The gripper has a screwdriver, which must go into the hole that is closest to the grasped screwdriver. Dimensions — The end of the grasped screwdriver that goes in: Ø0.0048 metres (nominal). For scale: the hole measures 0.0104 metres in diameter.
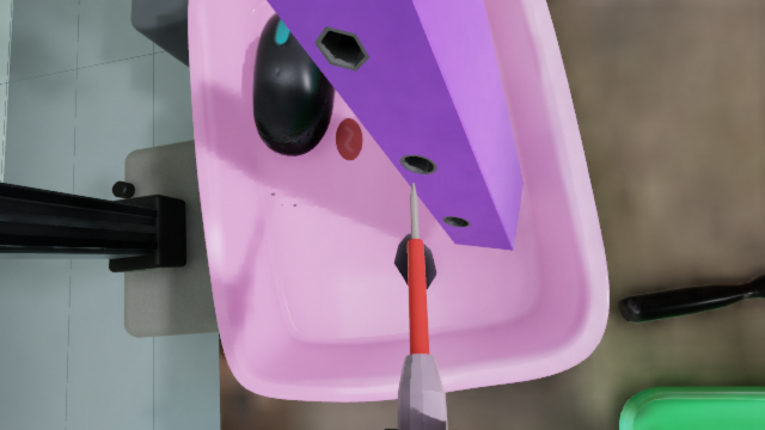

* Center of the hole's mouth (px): (418, 164)
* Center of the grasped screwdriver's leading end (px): (413, 183)
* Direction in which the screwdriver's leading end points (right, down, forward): [0.02, -0.82, 0.57]
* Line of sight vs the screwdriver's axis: 50 degrees
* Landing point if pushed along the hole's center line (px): (416, 169)
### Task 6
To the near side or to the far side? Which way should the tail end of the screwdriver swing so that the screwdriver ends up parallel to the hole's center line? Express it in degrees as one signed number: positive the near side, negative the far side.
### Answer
-16
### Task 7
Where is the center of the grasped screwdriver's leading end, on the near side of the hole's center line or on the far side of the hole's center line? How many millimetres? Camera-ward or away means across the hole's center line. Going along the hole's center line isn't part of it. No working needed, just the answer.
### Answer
Far side, 3.2 mm
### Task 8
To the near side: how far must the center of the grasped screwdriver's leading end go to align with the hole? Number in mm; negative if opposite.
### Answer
3.2
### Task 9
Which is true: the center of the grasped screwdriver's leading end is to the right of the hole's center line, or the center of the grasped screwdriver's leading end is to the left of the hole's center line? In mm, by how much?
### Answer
Left, 0.1 mm
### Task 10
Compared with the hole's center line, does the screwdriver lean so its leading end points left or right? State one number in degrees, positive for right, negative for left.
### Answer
-13
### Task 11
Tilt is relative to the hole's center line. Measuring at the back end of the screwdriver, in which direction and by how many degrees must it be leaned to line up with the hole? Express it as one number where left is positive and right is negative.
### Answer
+13°
